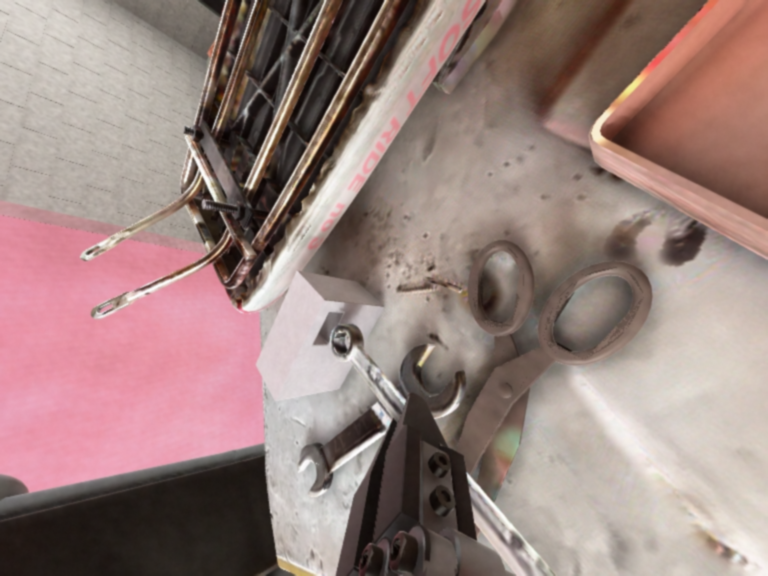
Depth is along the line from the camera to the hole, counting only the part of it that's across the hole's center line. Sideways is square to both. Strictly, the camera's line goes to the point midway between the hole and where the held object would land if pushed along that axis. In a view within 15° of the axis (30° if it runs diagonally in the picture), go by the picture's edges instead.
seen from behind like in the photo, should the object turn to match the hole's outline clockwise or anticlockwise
clockwise
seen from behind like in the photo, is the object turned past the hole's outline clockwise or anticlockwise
anticlockwise
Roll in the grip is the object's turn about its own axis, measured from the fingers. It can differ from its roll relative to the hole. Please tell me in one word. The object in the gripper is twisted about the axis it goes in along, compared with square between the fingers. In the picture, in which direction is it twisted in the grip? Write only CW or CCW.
CCW
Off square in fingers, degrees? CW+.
-6°
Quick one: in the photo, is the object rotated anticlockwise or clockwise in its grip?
It's rotated anticlockwise in its grip.
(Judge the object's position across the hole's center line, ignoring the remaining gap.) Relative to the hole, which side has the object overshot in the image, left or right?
Right
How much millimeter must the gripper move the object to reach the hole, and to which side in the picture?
2.9 mm to the left
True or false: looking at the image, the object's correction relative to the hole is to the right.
False
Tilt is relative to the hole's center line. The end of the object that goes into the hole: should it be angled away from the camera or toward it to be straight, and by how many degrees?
Away from the camera, 2°
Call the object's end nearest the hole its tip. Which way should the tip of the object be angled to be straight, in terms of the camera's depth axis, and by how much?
Away from the camera, 2°
